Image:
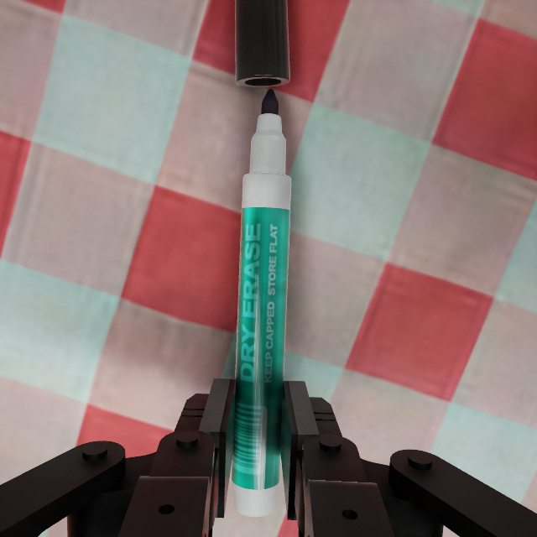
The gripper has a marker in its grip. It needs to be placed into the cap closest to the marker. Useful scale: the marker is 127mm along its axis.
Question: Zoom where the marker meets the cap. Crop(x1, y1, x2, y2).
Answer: crop(190, 40, 340, 190)
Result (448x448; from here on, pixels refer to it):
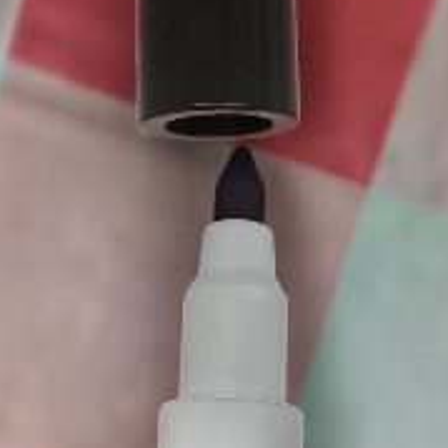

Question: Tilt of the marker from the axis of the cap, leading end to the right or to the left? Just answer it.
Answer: right

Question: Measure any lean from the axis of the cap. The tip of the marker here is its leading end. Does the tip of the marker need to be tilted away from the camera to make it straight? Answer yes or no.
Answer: no
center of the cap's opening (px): (218, 125)
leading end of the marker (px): (241, 147)
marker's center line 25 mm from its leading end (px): (232, 397)
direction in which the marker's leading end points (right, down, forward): [0.04, -1.00, -0.02]
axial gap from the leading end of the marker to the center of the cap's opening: 2 mm
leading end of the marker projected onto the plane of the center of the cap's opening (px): (241, 125)
